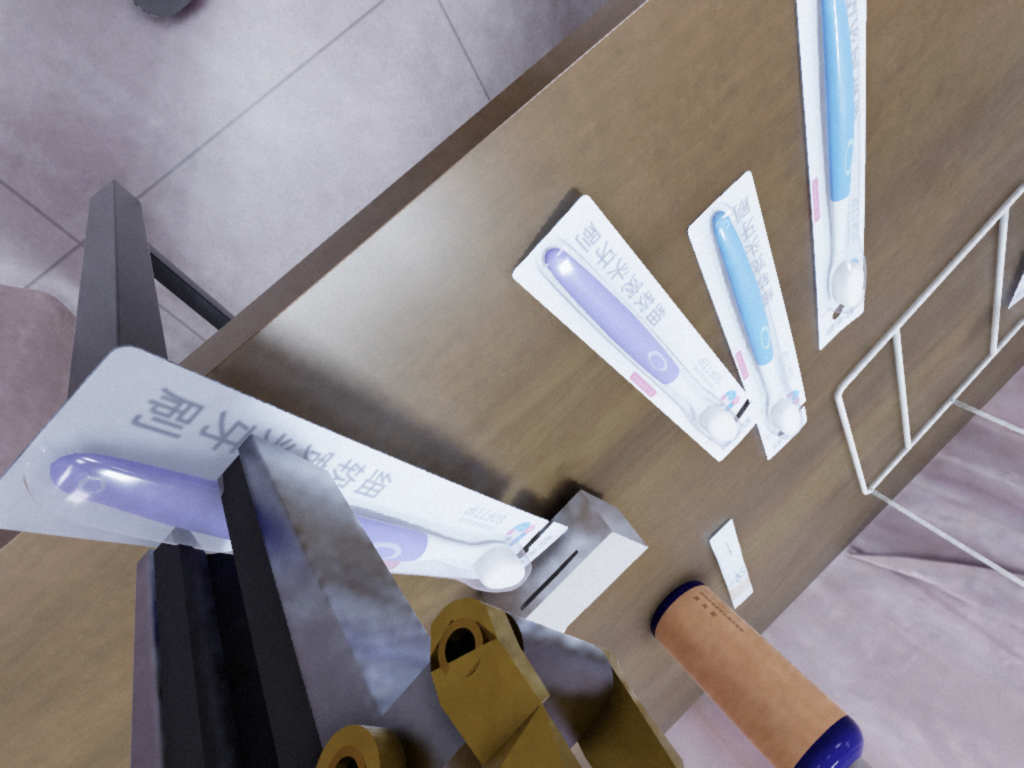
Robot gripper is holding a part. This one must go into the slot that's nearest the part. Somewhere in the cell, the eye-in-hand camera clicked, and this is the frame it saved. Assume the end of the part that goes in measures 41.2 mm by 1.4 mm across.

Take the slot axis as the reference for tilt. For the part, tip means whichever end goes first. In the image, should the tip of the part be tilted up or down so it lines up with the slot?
down

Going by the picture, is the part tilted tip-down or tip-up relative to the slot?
tip-up

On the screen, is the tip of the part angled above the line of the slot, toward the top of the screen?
Yes

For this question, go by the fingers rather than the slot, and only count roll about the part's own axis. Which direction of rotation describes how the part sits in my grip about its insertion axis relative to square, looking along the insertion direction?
Clockwise

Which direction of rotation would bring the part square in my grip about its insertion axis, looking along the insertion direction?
Counterclockwise

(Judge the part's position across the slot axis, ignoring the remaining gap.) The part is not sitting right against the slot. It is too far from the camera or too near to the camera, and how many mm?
Too far from the camera, by 7.4 mm.

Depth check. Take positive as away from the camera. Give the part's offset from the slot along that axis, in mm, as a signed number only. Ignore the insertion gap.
+7.4

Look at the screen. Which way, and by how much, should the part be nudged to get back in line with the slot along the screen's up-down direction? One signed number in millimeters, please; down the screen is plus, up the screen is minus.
+10.9 mm

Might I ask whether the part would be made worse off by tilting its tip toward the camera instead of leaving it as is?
No
